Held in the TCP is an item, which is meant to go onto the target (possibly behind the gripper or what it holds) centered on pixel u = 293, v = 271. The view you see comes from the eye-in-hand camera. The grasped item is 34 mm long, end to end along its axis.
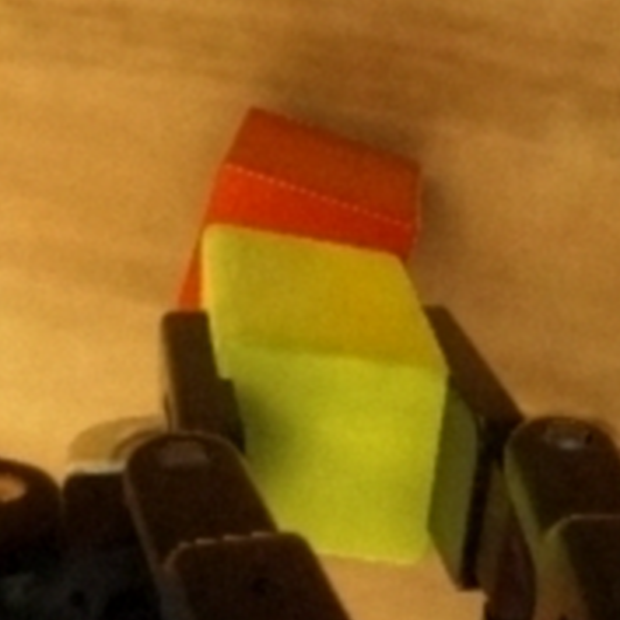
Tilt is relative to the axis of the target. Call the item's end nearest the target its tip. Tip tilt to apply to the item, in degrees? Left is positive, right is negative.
-14.0°
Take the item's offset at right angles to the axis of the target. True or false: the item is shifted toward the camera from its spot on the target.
True
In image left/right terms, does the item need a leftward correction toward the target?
Yes
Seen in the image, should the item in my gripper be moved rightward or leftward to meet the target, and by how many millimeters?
Leftward, 3 mm
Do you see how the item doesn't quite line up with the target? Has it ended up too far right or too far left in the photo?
It's ended up too far right.
